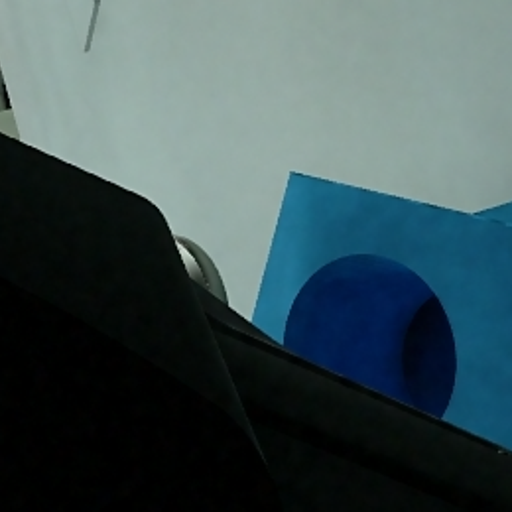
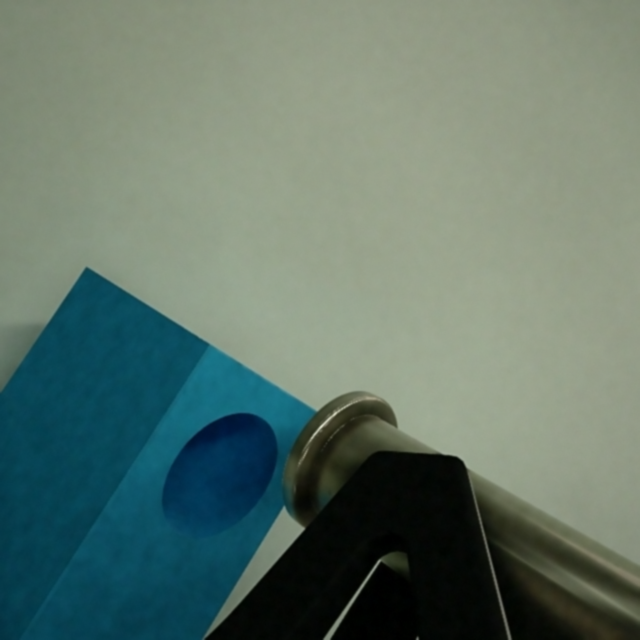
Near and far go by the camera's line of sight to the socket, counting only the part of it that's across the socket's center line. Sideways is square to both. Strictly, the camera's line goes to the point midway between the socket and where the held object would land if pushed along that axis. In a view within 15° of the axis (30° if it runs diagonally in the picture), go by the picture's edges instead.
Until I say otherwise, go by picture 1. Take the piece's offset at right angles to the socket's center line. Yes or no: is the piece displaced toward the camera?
No
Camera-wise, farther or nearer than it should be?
Farther
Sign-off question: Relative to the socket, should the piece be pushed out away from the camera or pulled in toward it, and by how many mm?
In toward the camera, 16.5 mm
